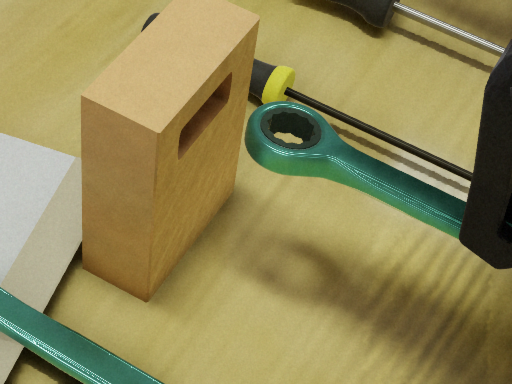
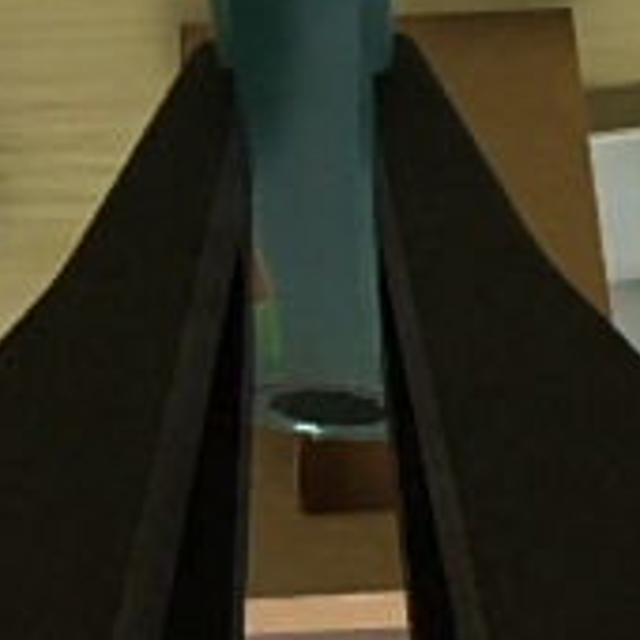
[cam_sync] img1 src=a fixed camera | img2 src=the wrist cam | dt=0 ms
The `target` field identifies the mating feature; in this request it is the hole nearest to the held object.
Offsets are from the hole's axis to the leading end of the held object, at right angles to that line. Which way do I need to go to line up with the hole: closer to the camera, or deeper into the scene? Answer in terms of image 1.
Closer to the camera.
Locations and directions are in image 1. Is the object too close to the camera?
No.
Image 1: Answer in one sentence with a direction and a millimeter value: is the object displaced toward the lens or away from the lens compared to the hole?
It is displaced 9.4 mm away from the lens.
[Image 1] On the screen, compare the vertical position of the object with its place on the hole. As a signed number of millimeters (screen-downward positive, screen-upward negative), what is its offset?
-4.6 mm
